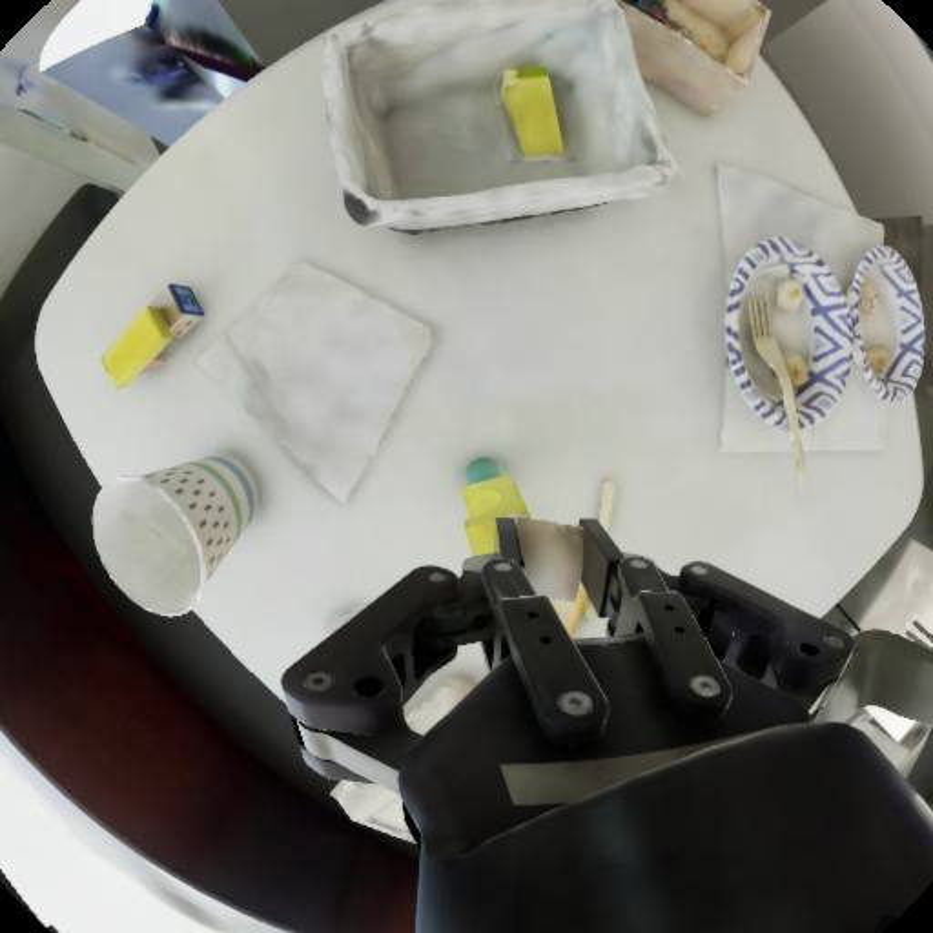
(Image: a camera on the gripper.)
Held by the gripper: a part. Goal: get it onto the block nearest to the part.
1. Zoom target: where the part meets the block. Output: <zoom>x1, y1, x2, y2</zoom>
<zoom>430, 430, 670, 670</zoom>
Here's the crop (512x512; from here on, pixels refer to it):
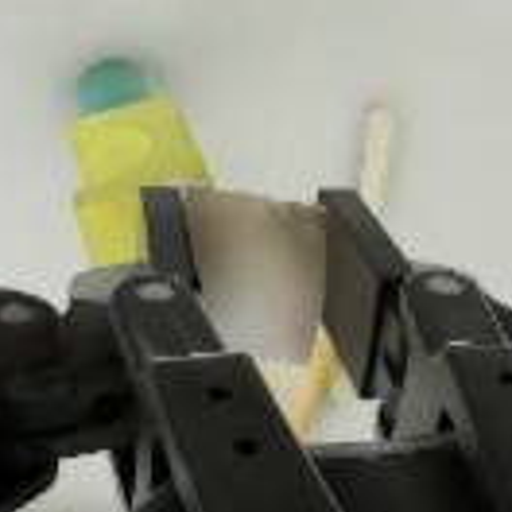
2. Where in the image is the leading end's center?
(222, 258)
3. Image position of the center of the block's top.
(158, 252)
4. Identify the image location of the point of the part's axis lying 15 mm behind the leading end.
(236, 267)
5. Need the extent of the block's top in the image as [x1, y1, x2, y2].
[72, 170, 240, 328]
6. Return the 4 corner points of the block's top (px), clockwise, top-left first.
(72, 209), (211, 170), (240, 292), (108, 328)
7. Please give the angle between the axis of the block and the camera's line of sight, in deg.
27 degrees
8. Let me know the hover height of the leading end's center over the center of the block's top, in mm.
8.1 mm
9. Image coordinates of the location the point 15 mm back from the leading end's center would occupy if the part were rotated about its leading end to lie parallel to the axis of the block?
(236, 292)
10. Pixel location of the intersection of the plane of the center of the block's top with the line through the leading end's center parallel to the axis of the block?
(215, 241)
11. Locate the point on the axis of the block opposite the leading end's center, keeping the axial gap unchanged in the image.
(163, 269)
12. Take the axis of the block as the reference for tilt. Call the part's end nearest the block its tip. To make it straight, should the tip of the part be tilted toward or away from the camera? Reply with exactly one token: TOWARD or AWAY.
TOWARD
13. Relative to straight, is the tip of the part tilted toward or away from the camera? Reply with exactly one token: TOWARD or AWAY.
AWAY
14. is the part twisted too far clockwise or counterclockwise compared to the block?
clockwise
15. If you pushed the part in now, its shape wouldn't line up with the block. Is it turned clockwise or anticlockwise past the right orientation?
It's turned clockwise past it.
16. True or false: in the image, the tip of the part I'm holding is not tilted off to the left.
False
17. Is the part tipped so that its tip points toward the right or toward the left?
Its tip points toward the left.
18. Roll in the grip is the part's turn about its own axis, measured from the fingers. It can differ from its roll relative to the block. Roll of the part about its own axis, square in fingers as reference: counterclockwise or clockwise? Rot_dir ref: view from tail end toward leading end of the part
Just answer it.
Clockwise
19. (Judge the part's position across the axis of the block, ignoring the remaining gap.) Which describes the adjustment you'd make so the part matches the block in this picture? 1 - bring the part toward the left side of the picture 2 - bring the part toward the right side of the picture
1
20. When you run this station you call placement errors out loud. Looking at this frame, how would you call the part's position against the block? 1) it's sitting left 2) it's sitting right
2
